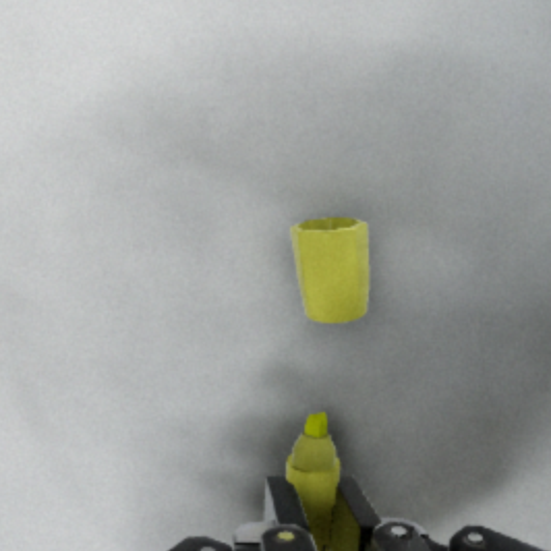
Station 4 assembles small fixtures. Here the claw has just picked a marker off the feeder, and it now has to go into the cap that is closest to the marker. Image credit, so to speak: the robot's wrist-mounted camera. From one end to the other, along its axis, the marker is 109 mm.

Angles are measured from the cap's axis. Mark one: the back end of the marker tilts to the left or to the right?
left

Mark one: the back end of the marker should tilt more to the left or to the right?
right

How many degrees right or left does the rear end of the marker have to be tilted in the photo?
7° right.

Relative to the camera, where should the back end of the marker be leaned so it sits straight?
Away from the camera

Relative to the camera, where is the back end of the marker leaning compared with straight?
Toward the camera

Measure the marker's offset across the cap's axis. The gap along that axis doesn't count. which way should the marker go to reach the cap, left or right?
right
